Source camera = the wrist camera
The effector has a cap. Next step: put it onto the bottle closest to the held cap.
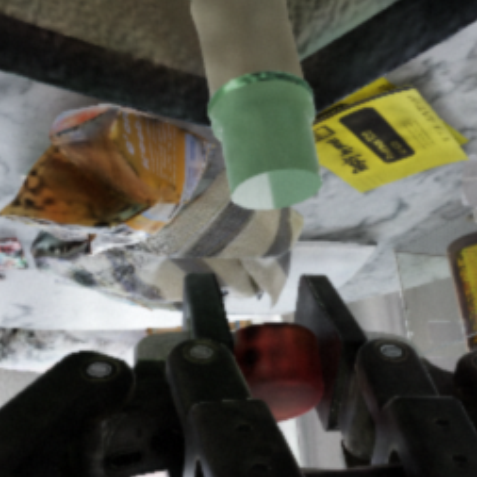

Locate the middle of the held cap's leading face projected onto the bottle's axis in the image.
(302, 340)
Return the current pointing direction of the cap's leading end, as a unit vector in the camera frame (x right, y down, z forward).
[-0.03, -0.80, 0.60]
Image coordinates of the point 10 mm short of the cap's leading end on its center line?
(269, 389)
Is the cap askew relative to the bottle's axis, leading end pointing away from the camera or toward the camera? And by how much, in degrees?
Away, 17°
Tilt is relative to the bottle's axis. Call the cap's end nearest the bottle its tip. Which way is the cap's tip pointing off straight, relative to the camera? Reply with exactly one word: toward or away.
away
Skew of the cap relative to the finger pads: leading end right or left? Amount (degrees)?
Left, 1°
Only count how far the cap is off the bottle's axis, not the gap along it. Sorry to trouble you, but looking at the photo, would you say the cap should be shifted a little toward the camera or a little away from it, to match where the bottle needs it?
toward
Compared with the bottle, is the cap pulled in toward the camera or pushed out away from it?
Pushed out
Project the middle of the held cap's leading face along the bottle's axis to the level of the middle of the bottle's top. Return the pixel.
(242, 203)
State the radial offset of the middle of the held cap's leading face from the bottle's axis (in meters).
0.0094 m
